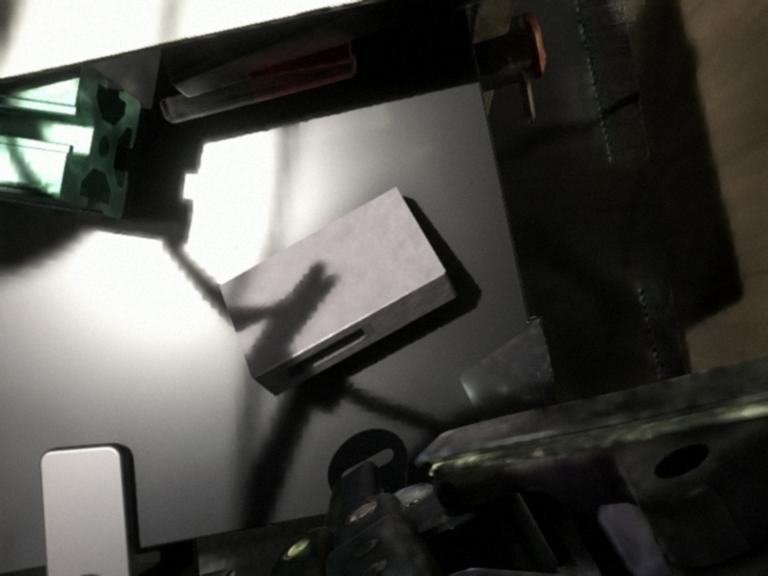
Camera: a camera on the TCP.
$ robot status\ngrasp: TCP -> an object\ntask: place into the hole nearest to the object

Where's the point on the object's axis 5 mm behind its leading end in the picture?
x=361, y=449
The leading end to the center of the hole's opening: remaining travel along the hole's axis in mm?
33 mm
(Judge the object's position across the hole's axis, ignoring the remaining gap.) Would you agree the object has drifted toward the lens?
Yes
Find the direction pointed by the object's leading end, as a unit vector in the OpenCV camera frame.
[-0.32, -0.59, 0.74]
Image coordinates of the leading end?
x=355, y=435
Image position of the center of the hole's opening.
x=326, y=353
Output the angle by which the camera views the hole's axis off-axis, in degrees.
59.9
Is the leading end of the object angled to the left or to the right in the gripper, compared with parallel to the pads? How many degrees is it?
0.4 deg right
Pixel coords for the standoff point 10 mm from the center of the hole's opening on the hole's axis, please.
x=338, y=381
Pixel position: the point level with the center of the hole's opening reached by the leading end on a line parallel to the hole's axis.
x=312, y=334
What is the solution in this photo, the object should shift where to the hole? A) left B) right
B
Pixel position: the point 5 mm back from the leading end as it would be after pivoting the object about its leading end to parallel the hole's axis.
x=362, y=451
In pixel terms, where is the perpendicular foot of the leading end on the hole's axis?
x=368, y=450
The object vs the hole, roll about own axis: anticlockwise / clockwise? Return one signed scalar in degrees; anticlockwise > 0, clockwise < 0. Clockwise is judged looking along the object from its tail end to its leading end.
-2.0
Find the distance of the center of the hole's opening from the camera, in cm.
22.0 cm
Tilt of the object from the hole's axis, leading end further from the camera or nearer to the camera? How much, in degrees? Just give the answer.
15.3 deg further
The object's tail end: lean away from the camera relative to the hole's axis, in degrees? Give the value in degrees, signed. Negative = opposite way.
-15.3
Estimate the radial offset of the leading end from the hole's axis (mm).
13
